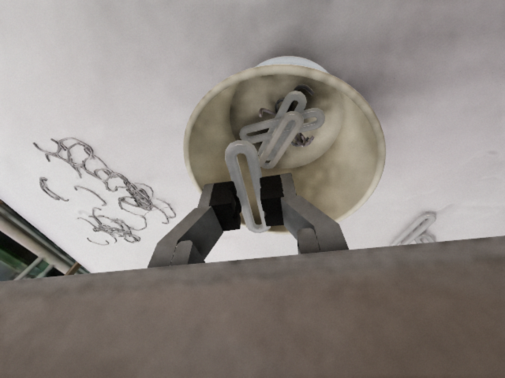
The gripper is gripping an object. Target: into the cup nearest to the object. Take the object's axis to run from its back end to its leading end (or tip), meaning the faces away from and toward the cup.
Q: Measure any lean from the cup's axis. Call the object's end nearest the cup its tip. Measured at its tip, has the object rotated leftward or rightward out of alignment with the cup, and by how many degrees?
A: Leftward, 9°
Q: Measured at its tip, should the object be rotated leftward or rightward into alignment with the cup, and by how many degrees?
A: Rightward, 9°
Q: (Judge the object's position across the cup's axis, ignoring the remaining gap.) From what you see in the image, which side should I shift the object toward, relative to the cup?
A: The right
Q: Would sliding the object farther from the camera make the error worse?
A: Yes
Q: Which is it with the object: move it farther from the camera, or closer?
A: Move it closer to the camera, 9.0 mm.
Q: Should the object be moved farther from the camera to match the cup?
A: No
